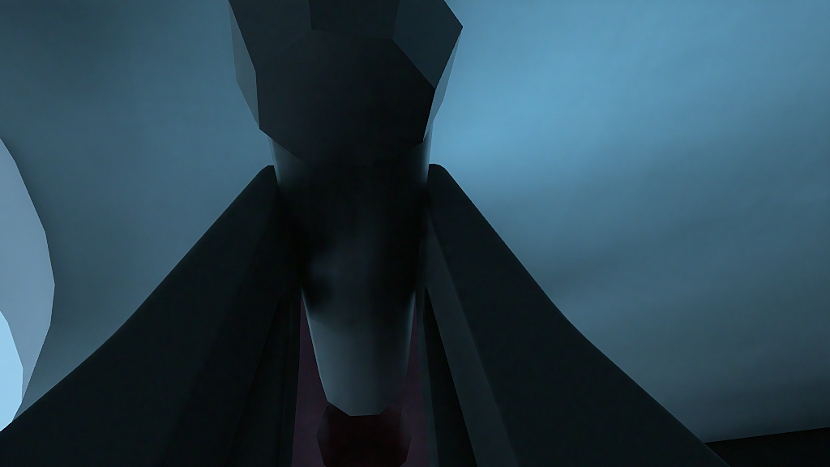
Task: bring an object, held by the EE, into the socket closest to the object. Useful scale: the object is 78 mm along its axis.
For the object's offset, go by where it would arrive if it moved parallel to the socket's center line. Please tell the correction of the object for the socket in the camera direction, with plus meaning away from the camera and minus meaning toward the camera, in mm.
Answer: -3 mm
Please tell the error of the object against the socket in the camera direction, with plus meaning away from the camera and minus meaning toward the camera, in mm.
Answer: +3 mm
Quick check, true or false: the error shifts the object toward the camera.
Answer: False
